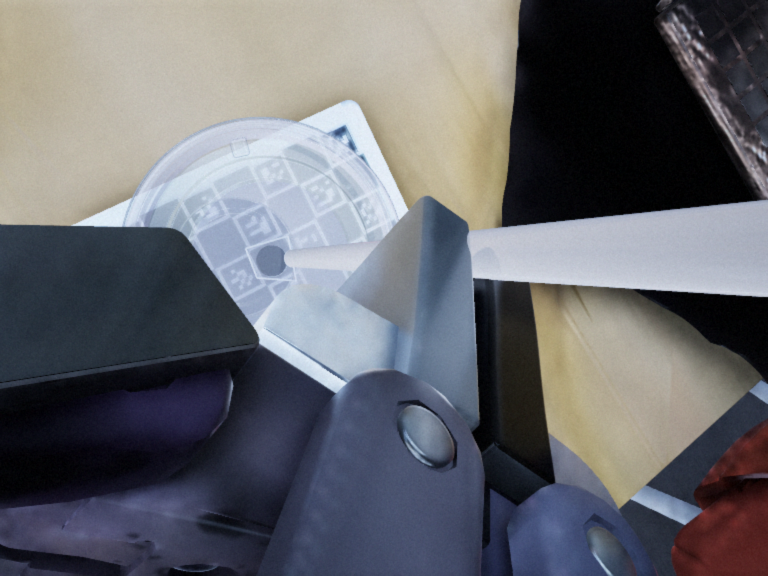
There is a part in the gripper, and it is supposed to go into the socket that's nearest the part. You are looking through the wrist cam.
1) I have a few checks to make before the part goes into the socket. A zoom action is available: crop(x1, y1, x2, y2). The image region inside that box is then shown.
crop(240, 210, 340, 310)
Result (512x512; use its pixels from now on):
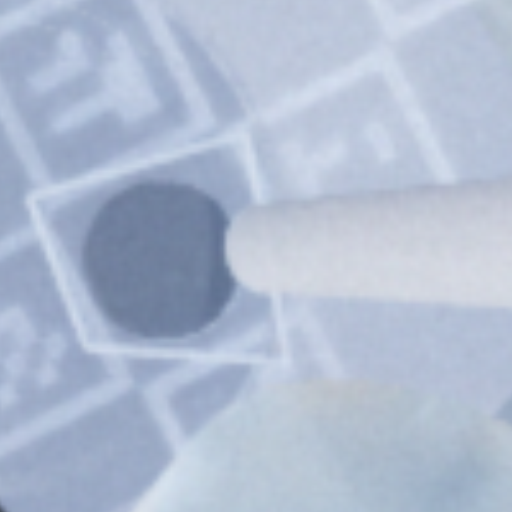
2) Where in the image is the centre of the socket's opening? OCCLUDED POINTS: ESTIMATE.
[185, 255]
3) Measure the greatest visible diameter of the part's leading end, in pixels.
95
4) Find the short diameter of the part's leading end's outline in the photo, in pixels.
94
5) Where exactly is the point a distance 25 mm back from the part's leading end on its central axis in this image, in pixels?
[339, 245]
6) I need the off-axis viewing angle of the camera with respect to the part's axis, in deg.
9
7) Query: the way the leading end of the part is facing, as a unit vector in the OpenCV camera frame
[-0.28, -0.04, 0.96]
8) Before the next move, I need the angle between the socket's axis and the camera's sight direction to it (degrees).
8
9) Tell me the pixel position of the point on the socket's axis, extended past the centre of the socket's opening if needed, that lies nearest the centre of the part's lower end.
[230, 257]
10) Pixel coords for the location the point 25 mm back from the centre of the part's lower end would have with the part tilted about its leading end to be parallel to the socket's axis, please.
[343, 248]
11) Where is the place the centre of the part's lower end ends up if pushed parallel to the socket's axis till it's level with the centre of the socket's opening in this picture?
[224, 246]
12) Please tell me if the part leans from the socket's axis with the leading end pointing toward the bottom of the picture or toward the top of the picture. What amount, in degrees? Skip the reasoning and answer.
0°
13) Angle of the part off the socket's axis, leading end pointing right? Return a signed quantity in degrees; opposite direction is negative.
0
